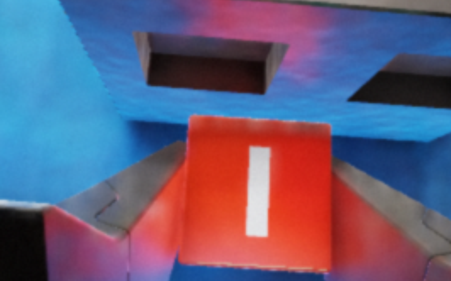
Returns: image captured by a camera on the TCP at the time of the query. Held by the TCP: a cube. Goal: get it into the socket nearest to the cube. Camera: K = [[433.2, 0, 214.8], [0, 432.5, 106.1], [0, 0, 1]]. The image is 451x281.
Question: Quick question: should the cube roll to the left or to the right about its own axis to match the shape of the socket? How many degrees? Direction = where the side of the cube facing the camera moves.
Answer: 2° right
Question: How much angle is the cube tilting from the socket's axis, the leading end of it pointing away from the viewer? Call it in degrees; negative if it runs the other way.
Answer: -4
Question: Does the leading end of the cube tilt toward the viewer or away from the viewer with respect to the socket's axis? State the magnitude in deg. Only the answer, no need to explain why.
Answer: 4° toward
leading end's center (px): x=253, y=130
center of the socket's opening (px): x=208, y=67
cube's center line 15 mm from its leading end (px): x=250, y=193
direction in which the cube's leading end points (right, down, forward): [0.06, -0.97, 0.23]
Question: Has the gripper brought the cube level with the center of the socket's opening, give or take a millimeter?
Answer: no
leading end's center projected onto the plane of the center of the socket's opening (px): x=255, y=70
